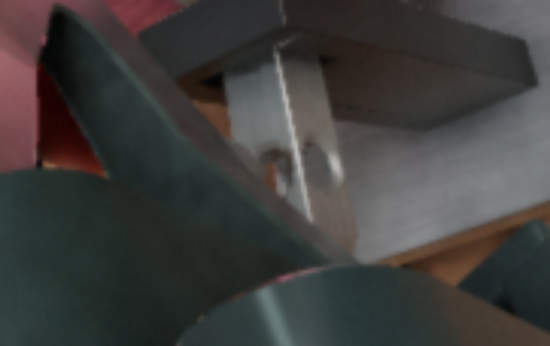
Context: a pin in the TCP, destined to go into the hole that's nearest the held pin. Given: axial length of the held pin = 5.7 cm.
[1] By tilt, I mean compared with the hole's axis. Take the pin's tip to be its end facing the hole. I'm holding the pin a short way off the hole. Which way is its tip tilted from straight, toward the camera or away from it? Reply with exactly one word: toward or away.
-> toward

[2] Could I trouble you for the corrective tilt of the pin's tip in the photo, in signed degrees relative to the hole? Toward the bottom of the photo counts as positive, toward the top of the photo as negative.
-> -13°

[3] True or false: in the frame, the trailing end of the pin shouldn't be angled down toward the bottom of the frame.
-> False

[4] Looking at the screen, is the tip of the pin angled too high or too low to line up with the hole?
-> Too low
